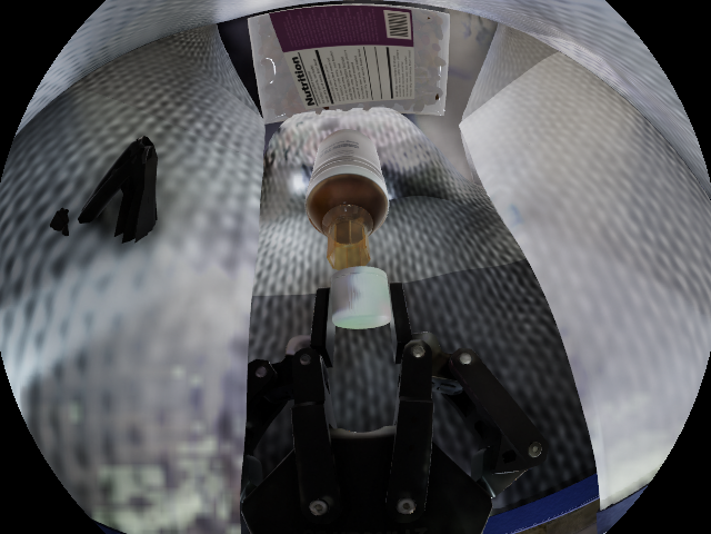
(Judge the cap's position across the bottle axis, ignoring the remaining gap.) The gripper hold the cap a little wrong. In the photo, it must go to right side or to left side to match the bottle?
Left side
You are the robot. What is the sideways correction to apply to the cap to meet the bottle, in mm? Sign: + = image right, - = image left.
-5.4 mm
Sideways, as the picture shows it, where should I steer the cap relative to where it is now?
Further left
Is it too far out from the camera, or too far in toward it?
Too far in toward the camera, 1.8 mm.
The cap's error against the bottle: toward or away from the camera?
Toward
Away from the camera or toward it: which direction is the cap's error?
Toward the camera.
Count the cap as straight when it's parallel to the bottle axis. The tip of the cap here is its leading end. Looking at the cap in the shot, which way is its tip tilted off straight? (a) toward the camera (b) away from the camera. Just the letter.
a
